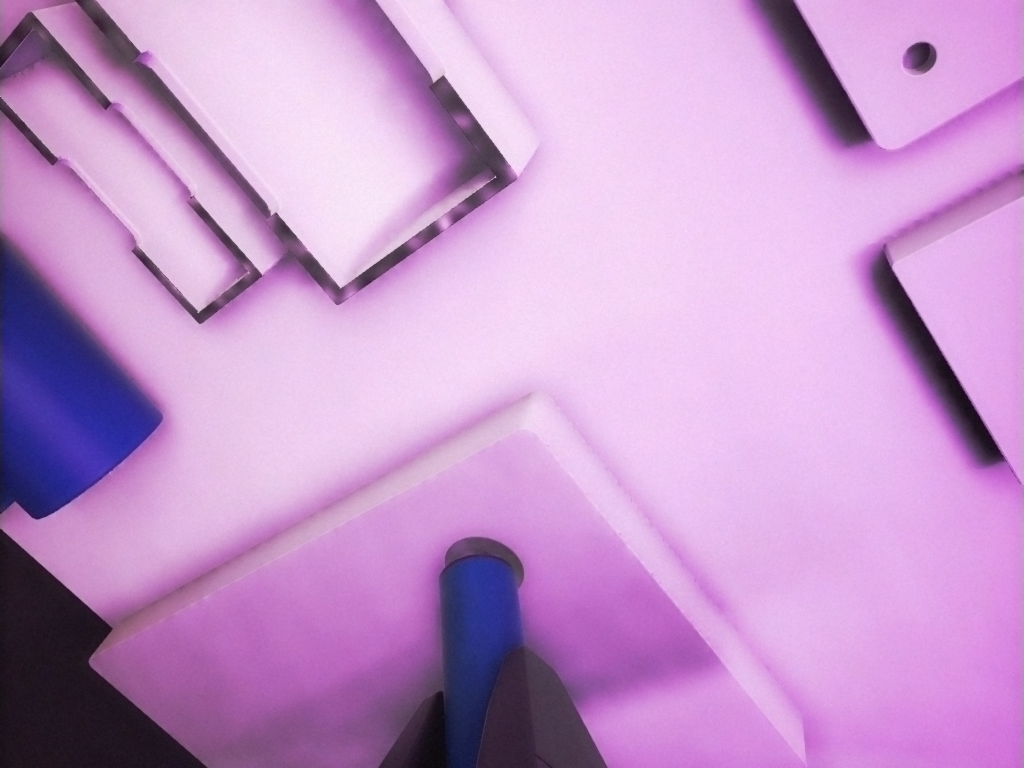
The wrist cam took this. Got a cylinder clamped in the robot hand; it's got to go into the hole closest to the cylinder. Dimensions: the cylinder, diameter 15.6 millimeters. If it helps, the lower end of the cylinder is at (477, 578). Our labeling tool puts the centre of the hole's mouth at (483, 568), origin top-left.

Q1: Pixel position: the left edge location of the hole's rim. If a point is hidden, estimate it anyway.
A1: (445, 555)
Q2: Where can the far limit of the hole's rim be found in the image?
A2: (474, 595)
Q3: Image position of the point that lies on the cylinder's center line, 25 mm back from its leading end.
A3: (487, 688)
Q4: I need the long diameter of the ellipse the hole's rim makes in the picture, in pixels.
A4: 80 px
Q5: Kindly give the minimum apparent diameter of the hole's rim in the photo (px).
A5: 58 px
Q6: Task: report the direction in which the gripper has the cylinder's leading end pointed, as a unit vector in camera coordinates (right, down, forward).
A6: [-0.10, -0.61, 0.79]
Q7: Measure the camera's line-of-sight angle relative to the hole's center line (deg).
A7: 45.2 deg
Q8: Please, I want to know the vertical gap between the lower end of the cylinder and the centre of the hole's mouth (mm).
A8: 5.9 mm
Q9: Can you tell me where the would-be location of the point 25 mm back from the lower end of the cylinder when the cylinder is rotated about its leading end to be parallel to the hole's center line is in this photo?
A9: (443, 676)
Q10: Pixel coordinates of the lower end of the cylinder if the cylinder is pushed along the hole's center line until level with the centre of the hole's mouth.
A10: (484, 558)
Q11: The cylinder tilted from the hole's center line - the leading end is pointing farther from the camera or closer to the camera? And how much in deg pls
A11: Closer, 2.0 deg
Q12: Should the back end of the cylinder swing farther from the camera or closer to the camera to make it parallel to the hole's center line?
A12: Closer
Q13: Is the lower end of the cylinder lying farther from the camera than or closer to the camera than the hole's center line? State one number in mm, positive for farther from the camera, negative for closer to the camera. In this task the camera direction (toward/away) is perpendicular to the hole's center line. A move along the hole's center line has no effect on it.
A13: -2.8
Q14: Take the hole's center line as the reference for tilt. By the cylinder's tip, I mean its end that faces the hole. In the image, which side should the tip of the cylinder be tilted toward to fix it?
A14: Right
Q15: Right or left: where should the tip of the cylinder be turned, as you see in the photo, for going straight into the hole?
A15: right
